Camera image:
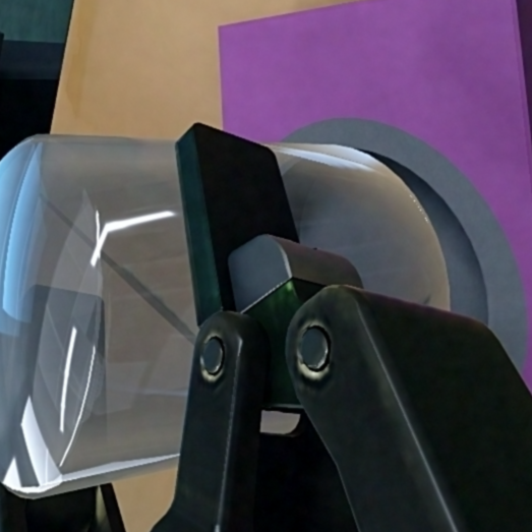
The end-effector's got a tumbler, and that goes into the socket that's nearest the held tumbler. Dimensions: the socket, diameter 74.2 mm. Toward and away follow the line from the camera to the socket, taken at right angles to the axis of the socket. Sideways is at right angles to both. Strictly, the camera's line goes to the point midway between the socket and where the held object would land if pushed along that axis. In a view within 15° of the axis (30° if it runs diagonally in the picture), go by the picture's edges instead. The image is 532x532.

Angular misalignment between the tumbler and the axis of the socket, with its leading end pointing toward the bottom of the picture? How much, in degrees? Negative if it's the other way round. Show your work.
Leading end at (328, 275)
50 mm back along its center line: (190, 286)
If it were straight, that would be at (201, 322)
The difference has a component of 37.9 px toward the top of the picture
At about 4.78 px/mm, that's 37.9 / 4.78 = 7.9 mm
Its rear end leans asin(7.9 / 50) = 9° that way, so its leading end points toward the bottom of the picture
Answer: +9
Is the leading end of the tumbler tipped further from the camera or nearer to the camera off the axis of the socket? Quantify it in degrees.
0 degrees
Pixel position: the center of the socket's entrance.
(355, 277)
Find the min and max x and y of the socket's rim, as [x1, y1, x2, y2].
[257, 148, 487, 420]
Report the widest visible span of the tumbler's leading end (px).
285 px
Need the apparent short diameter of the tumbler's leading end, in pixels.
208 px
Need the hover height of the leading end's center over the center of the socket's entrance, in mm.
11.7 mm
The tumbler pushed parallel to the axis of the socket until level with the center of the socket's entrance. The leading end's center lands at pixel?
(351, 267)
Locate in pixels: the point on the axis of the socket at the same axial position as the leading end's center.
(332, 286)
